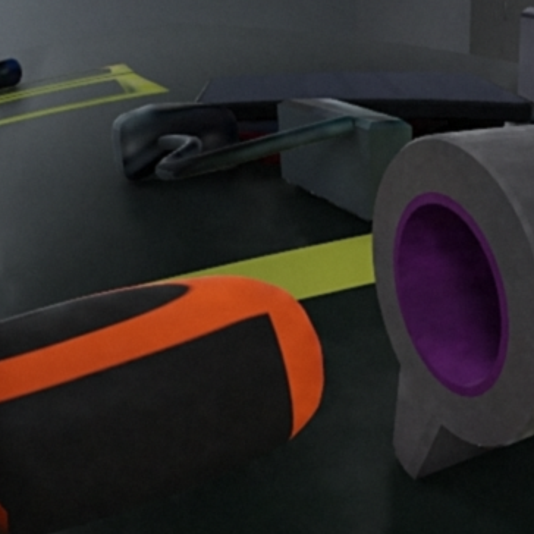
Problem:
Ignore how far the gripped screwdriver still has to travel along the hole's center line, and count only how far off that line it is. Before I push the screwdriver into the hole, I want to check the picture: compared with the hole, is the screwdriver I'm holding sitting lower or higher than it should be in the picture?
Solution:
lower

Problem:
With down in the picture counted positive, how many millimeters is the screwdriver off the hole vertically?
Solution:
2 mm

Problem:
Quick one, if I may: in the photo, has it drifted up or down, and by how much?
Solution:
Down, 2 mm
